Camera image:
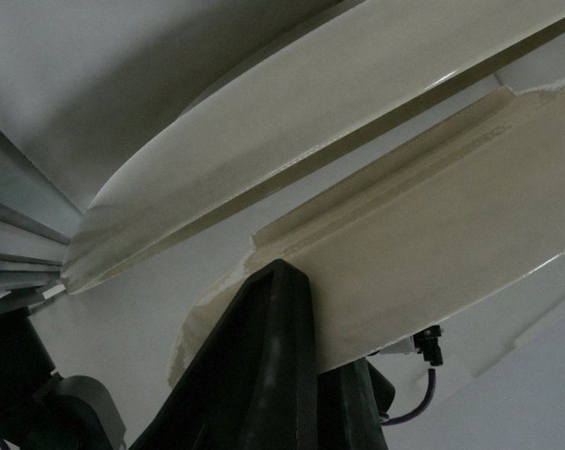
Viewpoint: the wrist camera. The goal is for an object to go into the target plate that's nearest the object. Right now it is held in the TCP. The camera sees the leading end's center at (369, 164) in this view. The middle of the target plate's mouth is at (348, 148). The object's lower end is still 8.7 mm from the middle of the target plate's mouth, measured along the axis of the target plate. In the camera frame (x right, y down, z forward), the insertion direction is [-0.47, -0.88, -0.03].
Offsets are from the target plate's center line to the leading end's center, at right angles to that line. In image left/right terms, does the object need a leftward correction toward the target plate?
Yes

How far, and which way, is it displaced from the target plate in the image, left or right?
3.9 mm right

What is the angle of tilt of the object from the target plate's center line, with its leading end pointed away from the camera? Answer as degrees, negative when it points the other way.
0

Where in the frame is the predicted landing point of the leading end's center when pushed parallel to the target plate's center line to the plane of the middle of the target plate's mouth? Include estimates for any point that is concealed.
(358, 143)
